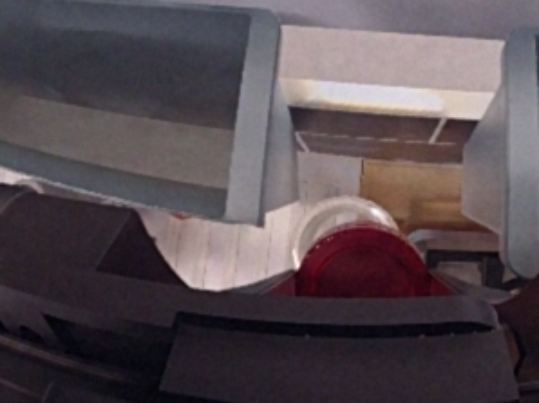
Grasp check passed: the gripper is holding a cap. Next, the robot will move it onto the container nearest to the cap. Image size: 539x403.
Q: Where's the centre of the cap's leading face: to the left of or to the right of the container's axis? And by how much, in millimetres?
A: 7.2 mm right
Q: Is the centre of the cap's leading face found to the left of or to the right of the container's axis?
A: right
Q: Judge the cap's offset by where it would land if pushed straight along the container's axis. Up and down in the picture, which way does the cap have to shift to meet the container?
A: Up
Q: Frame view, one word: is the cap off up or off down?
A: down
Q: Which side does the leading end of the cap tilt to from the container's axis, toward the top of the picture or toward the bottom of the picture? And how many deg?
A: 10 degrees up
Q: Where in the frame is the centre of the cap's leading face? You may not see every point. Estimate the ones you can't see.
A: [362, 281]
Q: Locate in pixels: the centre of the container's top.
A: [343, 251]
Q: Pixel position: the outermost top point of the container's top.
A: [343, 201]
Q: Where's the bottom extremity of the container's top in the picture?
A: [342, 301]
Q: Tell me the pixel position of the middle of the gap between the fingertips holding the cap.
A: [360, 280]
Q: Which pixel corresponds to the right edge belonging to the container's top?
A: [394, 251]
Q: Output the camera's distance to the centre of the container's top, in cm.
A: 17.9 cm
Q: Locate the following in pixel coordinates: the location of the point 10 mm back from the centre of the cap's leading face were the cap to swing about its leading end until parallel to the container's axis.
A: [362, 283]
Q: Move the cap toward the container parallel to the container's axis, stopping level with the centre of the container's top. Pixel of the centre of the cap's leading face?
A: [363, 280]
